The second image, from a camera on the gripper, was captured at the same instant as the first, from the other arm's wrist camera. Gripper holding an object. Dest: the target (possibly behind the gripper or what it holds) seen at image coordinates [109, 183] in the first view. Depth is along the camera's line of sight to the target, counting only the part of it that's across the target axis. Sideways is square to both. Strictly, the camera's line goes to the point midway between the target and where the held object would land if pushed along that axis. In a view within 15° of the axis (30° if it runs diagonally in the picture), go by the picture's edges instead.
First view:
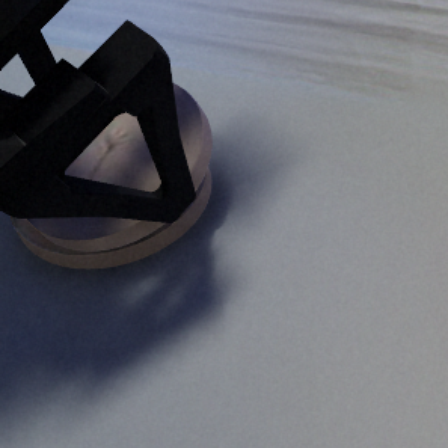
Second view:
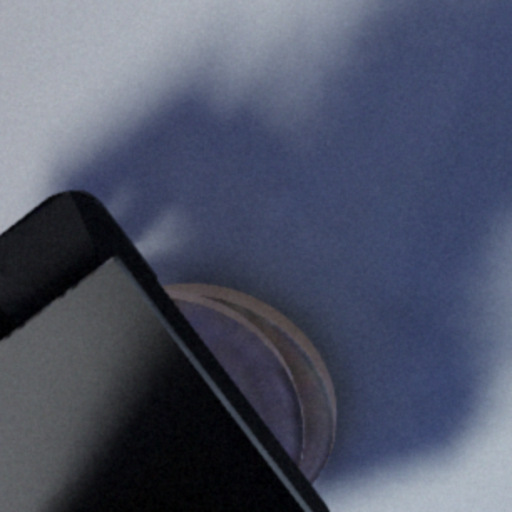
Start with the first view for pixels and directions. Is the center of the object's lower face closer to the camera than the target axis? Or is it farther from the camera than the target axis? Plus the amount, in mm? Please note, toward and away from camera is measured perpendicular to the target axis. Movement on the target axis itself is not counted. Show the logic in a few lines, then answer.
The first view: leading end at [121, 167], target at [109, 183]
The second view: leading end at [158, 423], target at [195, 417]
Let g be the gap along the axis, d the offset away from the first view's camera, and s the offset to the right in the first view
s ≈ 6.8 mm
In the first view it looks 4.1 mm out along the axis: 0.78 g + 0.62 d - 0.01 s = 4.1
In the second view it looks -8.9 mm across the axis (right is positive): 0.64 d - 0.77 s = -8.9
Solving: g = 9.9 mm, d = -5.7 mm
Final answer: 5.7 mm closer
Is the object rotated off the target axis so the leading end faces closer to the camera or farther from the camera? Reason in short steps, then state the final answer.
Leading end at [121, 167]
10 mm back along its center line: [106, 152]
If it were straight, that would be at [112, 148]
The difference has a component of 1.2 px closer to the camera
At about 1.61 px/mm, that's 1.2 / 1.61 = 0.7 mm
Its back end leans asin(0.7 / 10) = 4° that way, so its leading end points farther from the camera
Final answer: farther
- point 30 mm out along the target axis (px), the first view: [81, 126]
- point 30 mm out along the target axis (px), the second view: [168, 480]
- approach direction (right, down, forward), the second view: [0.30, -0.41, 0.86]
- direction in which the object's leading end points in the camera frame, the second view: [0.10, -0.28, 0.96]
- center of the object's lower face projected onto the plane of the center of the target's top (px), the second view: [168, 405]
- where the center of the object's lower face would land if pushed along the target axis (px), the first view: [129, 185]
